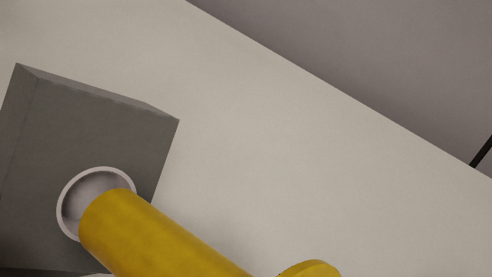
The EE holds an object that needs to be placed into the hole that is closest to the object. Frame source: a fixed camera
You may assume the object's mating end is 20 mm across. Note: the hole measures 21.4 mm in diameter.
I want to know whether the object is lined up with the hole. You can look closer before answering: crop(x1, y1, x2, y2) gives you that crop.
crop(0, 77, 200, 277)
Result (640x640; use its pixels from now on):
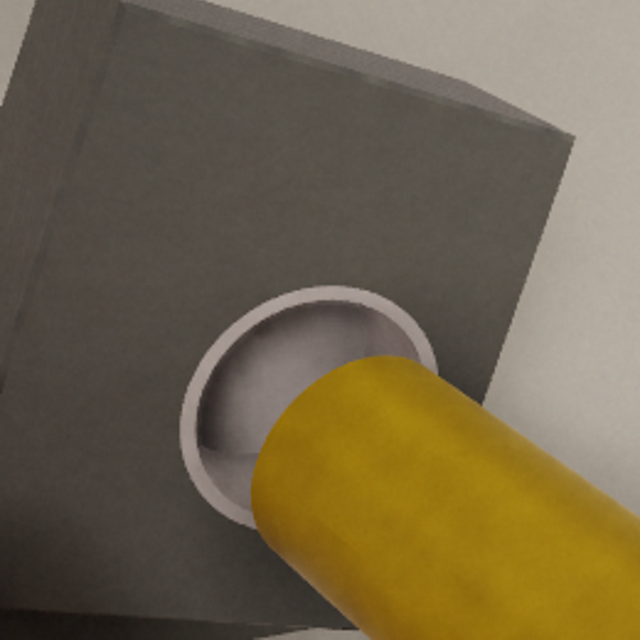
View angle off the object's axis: 44°
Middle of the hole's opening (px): (315, 411)
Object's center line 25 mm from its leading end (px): (524, 595)
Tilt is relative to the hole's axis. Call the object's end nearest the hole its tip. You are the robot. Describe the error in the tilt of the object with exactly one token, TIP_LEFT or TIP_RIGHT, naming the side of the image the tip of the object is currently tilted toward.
TIP_LEFT
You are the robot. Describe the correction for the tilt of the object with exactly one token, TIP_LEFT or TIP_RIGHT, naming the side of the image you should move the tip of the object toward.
TIP_RIGHT
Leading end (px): (351, 456)
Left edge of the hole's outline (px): (196, 441)
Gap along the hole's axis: 8.6 mm
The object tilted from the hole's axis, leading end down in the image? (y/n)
No
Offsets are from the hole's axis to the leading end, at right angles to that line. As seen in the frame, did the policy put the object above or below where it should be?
Below
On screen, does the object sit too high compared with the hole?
No
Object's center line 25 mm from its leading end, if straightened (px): (469, 584)
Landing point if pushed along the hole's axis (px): (318, 420)
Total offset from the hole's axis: 1.0 mm
